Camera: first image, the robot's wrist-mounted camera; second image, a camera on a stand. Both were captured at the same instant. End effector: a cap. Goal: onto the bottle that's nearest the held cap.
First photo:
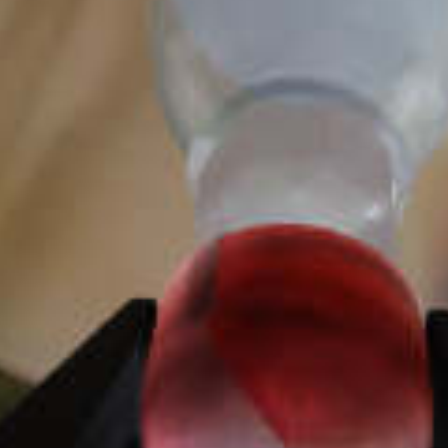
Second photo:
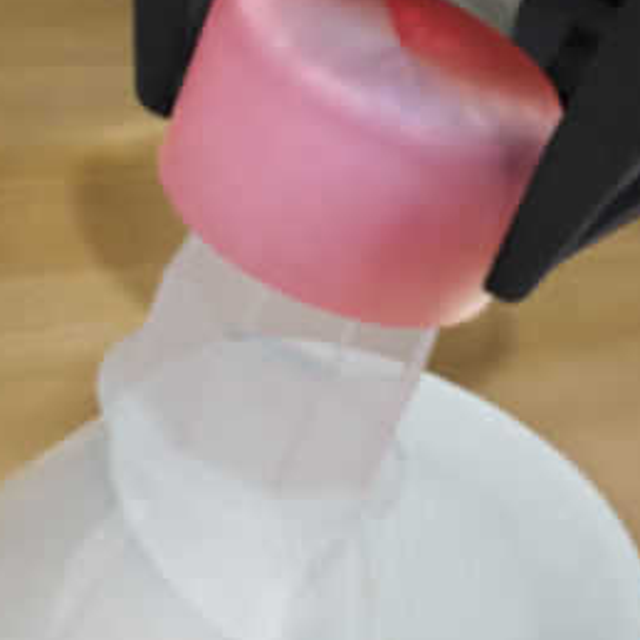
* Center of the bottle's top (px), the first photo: (295, 243)
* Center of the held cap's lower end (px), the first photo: (290, 333)
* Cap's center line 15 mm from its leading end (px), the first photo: (287, 430)
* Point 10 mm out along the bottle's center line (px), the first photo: (292, 294)
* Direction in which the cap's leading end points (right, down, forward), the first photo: [0.03, -0.50, 0.87]
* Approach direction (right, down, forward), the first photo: [0.05, -0.50, 0.86]
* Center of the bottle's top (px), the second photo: (304, 299)
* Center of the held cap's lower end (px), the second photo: (329, 214)
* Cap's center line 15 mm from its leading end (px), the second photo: (394, 68)
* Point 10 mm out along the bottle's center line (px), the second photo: (341, 211)
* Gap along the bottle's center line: 12 mm
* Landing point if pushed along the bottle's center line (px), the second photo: (285, 319)
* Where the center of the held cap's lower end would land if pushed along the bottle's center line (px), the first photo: (294, 271)

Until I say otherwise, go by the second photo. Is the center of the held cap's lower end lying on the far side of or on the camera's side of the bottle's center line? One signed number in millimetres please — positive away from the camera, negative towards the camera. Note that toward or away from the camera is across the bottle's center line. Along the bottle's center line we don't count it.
-5

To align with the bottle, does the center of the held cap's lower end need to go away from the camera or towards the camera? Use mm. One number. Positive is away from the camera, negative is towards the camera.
+5
